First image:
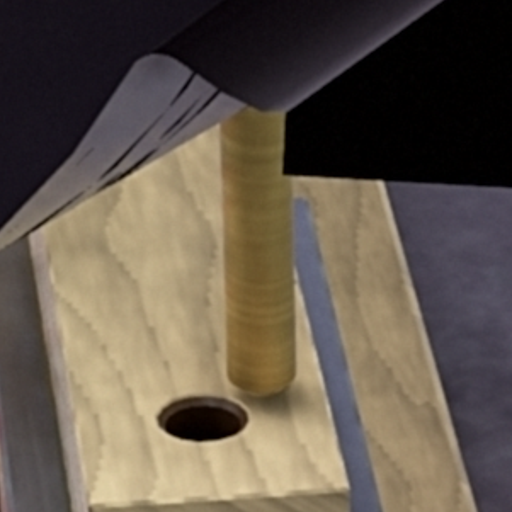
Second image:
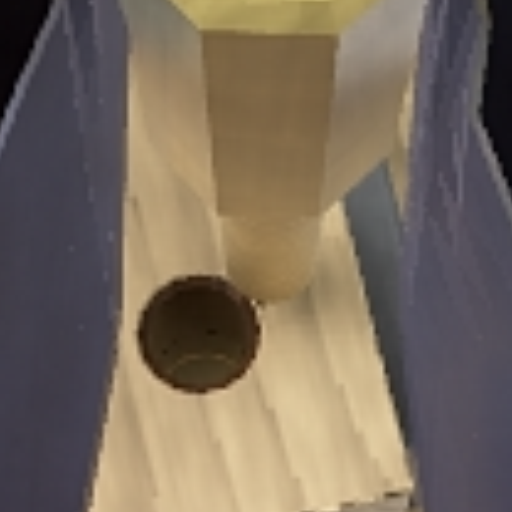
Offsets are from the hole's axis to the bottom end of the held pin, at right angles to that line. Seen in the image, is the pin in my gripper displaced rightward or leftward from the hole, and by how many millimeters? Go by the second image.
Rightward, 5 mm
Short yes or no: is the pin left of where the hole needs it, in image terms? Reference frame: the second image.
No
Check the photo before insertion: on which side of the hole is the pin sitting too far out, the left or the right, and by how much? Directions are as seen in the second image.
The right, 5 mm
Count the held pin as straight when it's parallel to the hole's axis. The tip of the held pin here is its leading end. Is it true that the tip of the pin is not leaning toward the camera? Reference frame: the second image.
Yes
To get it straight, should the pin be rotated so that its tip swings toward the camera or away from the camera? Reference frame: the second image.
Toward the camera
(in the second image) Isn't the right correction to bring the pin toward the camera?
Yes
